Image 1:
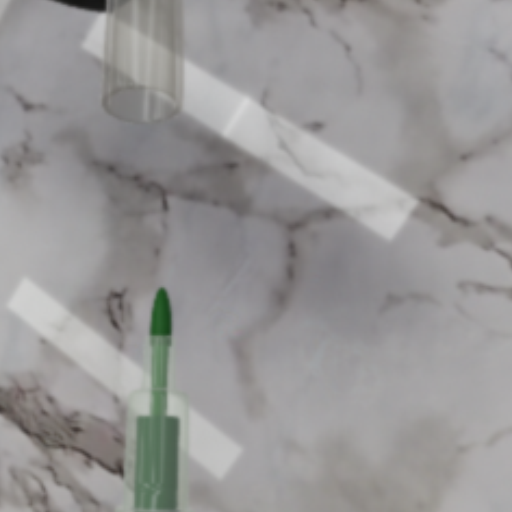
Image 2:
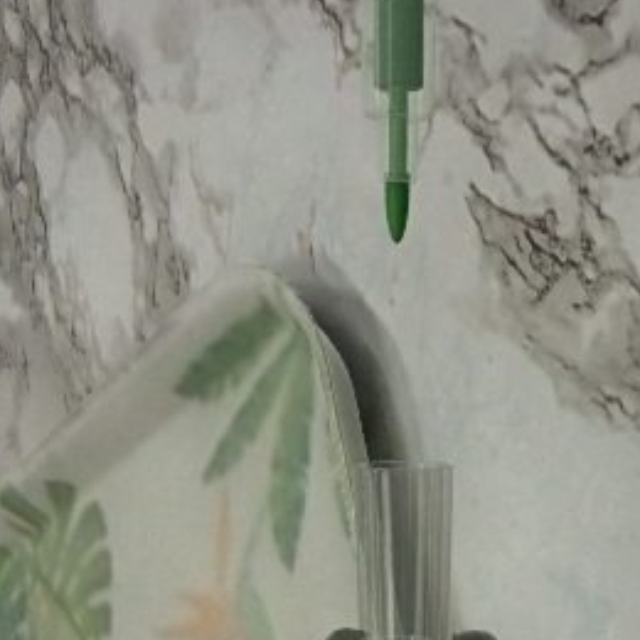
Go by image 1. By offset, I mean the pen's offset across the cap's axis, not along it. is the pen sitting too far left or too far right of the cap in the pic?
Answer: too far right

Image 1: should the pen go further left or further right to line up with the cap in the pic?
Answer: further left
